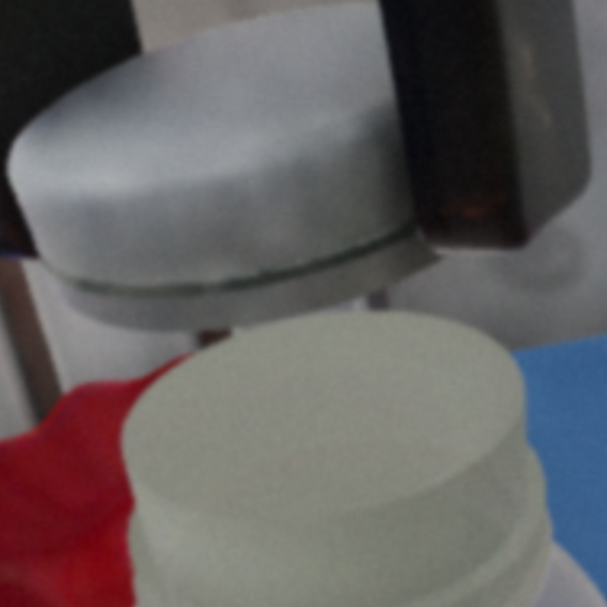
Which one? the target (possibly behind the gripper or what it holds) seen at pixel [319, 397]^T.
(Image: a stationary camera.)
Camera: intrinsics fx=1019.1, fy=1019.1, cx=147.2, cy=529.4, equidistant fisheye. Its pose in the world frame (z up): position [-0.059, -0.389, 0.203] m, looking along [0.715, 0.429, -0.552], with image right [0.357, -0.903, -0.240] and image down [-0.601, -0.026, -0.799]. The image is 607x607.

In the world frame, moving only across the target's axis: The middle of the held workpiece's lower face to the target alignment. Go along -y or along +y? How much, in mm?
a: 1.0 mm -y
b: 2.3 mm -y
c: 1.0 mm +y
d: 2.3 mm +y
b

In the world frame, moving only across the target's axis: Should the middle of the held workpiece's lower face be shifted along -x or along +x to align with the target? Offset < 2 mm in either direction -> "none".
-x

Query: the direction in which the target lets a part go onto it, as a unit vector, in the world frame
[0.00, 0.00, -1.00]

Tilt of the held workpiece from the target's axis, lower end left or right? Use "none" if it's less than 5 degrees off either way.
none

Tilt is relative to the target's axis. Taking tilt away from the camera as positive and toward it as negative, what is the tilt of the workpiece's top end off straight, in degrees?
-6°

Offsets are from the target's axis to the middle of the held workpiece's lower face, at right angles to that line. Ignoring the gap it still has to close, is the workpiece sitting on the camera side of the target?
No

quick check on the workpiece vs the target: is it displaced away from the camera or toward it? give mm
away from the camera, 5.9 mm

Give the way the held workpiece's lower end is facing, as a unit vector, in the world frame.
[0.12, -0.03, -0.99]
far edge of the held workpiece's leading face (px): (258, 130)
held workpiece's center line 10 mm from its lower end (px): (243, 95)
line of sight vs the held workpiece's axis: 67 degrees
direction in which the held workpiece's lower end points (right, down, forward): [0.31, 0.72, 0.62]
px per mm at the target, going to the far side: 5.6
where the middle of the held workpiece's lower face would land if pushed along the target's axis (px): (307, 368)
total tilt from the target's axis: 7 degrees
